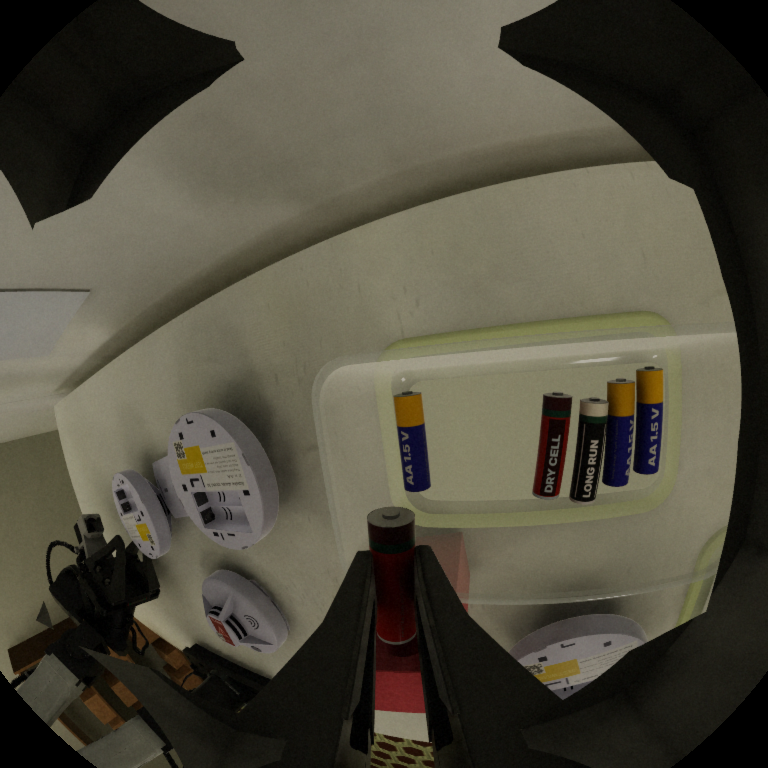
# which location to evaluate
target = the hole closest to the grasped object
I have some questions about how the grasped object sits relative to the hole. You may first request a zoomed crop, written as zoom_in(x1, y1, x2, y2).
zoom_in(310, 510, 500, 700)
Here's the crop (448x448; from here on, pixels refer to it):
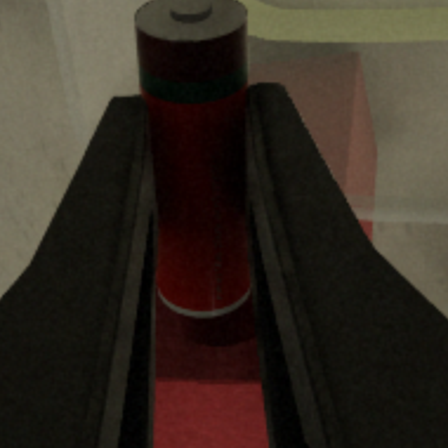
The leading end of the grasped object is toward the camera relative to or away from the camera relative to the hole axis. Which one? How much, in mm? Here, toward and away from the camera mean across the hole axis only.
toward, 2 mm
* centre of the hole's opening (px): [227, 309]
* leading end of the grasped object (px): [204, 286]
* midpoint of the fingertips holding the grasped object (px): [197, 115]
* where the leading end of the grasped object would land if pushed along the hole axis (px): [217, 322]
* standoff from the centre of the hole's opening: 9 mm
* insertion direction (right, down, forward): [0.24, 0.97, 0.04]
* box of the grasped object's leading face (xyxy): [158, 256, 251, 318]
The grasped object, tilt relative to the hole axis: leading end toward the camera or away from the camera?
away
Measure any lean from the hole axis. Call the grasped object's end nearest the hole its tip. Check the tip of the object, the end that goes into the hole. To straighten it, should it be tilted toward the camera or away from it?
Toward the camera
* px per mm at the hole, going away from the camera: 4.2
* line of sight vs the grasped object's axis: 43.6 degrees
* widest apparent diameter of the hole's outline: 106 px
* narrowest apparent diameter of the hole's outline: 69 px
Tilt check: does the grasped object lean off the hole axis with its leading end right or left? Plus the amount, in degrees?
left, 10.5 degrees
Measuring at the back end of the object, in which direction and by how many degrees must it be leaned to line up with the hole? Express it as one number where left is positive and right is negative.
+10.5°
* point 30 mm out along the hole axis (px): [183, 176]
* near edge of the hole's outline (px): [240, 343]
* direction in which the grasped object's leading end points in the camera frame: [0.05, 1.00, 0.06]
